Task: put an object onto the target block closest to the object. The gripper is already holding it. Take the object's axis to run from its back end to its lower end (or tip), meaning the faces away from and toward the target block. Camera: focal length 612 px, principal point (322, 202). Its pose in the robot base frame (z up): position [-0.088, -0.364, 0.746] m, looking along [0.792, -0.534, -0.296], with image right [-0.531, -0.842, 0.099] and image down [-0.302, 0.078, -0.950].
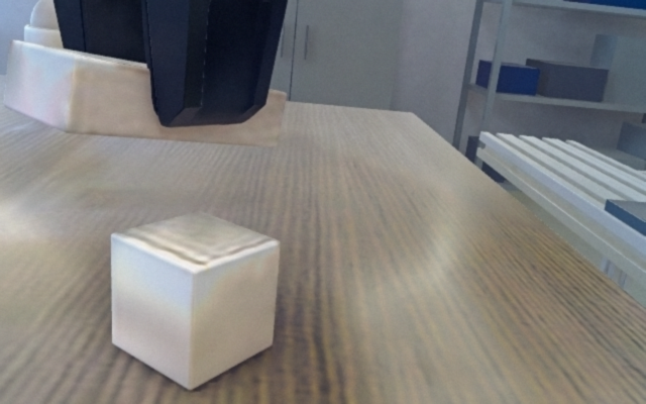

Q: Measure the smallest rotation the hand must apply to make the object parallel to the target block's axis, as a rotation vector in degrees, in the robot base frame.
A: [-8, -2, 0]
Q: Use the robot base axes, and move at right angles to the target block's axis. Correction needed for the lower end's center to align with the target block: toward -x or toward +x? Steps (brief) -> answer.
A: Move to the right ≈ 11.2 mm, along [-0.34, -0.94, 0.00]
Move further from the camera ≈ -15.2 mm, along [0.94, -0.34, 0.00]
x: 11.2 × -0.34 + -15.2 × 0.94 = -18.1 mm
Final answer: -x
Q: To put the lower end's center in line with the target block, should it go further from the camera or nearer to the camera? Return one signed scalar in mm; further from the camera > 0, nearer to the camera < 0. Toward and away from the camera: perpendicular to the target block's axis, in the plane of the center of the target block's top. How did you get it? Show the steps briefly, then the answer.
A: Lower end at (153, 129), target block at (197, 236)
Gap along the axis ≈ 21.9 mm
Pushed straight on, it lands at (151, 214)
Its miss has a component of 21.3 px further from the camera
Scale that way ≈ 1.41 px/mm
Offset = 21.3 / 1.41 = 15.1 mm
Final answer: -15.1
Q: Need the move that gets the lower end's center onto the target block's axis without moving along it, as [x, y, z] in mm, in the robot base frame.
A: [-18.0, -5.4, 0.0]
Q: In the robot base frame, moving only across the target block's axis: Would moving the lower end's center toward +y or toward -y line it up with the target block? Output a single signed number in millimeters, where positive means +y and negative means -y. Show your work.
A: Move to the right ≈ 11.2 mm, along [-0.34, -0.94, 0.00]
Move further from the camera ≈ -15.2 mm, along [0.94, -0.34, 0.00]
y: 11.2 × -0.94 + -15.2 × -0.34 = -5.4 mm
Final answer: -5.4
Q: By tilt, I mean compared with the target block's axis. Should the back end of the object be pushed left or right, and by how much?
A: Left, 7°
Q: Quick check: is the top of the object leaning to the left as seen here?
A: No.
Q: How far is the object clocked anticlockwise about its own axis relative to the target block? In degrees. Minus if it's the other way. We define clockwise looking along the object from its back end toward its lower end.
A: -5
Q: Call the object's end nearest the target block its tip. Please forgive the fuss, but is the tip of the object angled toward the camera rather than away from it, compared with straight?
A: Yes
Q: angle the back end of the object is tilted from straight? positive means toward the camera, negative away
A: -5°
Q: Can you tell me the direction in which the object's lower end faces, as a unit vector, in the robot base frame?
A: [-0.04, 0.14, -0.99]
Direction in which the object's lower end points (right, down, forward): [-0.20, 0.96, 0.19]
